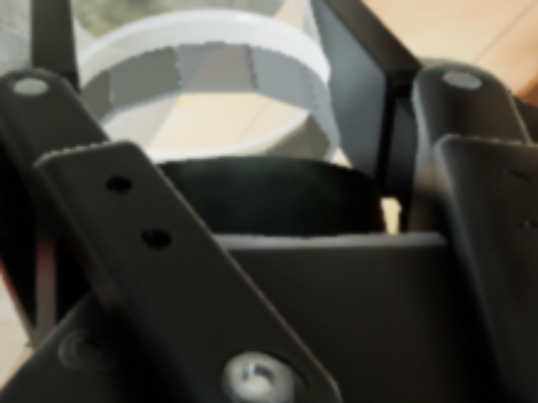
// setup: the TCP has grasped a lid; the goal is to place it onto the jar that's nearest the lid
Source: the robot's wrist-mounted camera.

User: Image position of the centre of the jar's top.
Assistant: (202, 159)

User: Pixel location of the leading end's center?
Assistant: (213, 201)

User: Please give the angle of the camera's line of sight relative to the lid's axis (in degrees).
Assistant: 77°

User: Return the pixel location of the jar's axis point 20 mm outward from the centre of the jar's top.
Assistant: (220, 280)

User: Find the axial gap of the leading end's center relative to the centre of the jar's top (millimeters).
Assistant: 8 mm

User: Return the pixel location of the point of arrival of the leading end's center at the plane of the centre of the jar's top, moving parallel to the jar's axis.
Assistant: (206, 157)

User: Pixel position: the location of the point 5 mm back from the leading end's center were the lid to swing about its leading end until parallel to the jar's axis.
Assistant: (218, 232)

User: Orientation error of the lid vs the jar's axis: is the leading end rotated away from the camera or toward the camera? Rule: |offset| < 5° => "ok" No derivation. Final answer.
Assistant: toward

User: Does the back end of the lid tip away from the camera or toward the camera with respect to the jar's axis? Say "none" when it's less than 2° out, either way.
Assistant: away

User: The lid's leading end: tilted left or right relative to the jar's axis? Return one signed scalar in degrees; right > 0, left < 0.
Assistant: +2

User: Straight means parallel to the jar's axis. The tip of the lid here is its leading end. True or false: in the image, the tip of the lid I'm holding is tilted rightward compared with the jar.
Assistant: True

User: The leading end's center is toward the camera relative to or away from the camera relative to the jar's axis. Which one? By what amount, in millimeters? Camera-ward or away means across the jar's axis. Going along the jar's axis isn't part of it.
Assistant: toward, 1 mm
